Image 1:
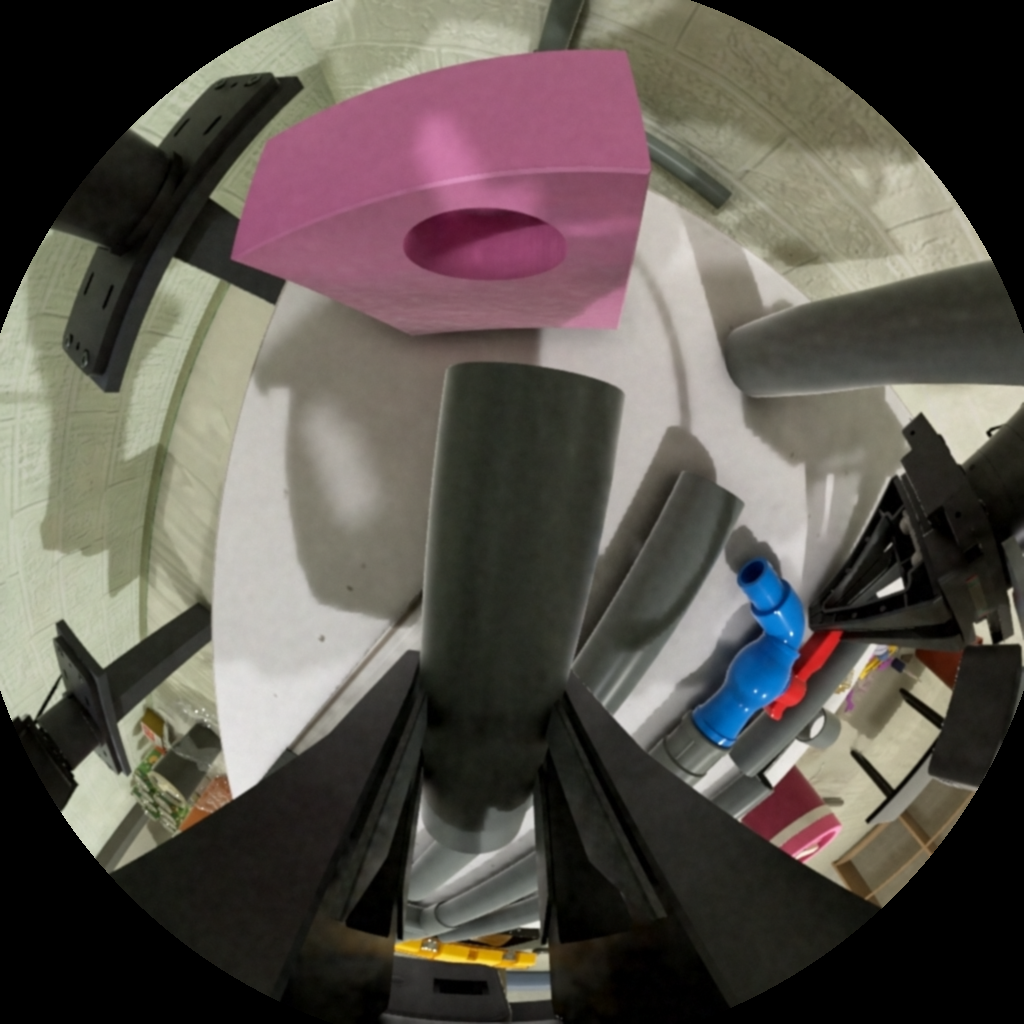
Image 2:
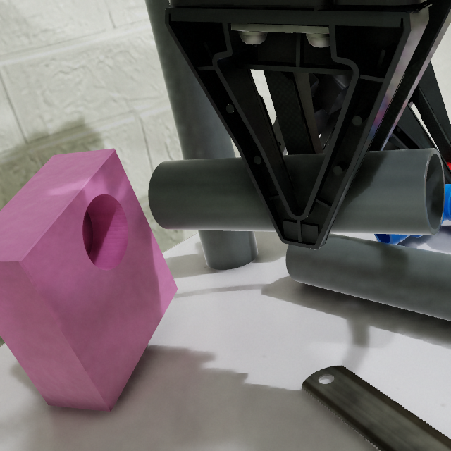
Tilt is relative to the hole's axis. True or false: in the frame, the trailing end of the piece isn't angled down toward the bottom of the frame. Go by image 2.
False

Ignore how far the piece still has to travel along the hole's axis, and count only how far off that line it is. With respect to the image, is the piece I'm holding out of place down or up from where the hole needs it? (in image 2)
up

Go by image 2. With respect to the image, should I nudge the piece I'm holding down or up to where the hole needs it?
down

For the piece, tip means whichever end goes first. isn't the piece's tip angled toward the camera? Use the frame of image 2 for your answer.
no

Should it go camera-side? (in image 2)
Yes.

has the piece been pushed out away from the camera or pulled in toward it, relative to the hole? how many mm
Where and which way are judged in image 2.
pushed out away from the camera, 4 mm
